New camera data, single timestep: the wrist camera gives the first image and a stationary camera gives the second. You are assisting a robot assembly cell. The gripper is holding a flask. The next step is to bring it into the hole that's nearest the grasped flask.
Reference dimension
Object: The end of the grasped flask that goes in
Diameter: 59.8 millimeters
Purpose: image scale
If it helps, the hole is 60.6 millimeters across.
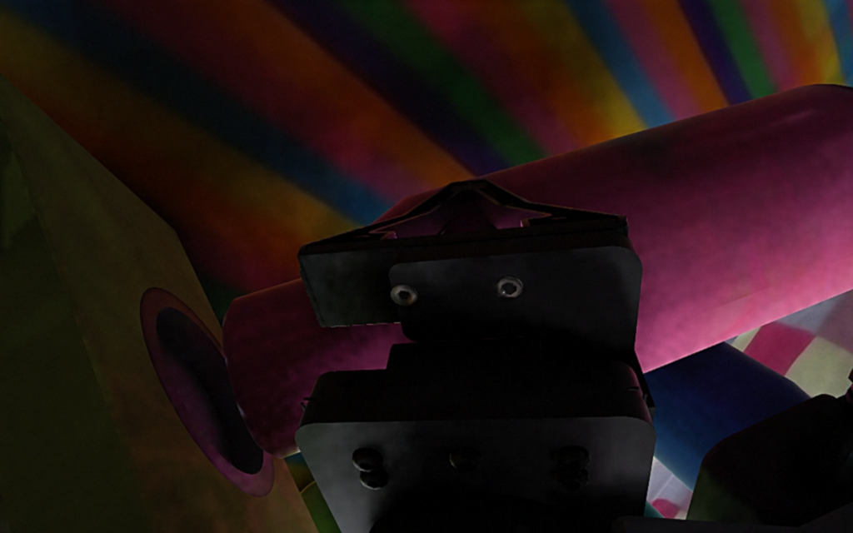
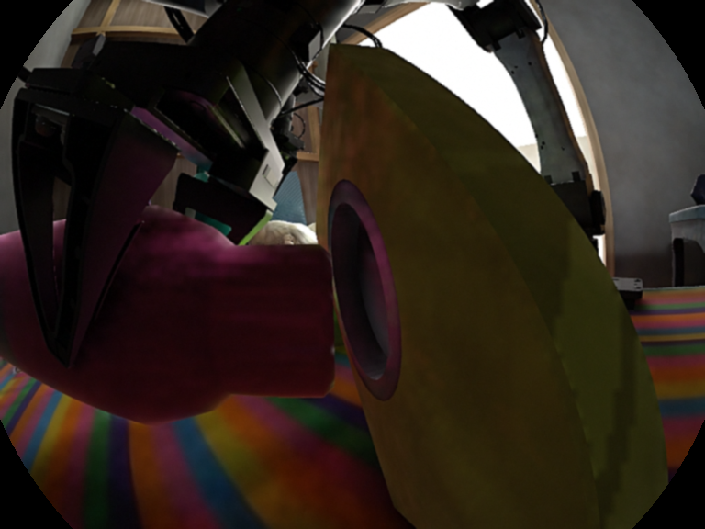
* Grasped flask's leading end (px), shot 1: x=250, y=379
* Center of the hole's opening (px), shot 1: x=214, y=387
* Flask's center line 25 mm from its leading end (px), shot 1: x=317, y=357
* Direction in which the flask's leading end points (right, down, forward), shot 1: [-0.94, 0.30, -0.18]
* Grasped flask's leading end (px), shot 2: x=331, y=320
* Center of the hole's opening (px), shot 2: x=352, y=292
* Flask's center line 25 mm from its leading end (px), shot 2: x=268, y=320
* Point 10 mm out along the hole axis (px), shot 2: x=323, y=297
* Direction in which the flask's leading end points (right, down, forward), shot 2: [0.99, -0.01, 0.11]
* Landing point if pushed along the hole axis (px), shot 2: x=347, y=317
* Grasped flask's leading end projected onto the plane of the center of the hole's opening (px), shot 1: x=233, y=389
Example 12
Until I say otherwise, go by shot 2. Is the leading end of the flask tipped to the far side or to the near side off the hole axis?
Near side
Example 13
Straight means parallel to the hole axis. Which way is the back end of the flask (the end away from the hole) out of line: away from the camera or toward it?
Away from the camera
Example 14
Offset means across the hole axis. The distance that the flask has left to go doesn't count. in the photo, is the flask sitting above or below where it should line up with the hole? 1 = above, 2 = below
2
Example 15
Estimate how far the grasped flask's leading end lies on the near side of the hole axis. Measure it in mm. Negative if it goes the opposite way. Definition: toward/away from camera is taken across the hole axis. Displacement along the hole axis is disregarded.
-16
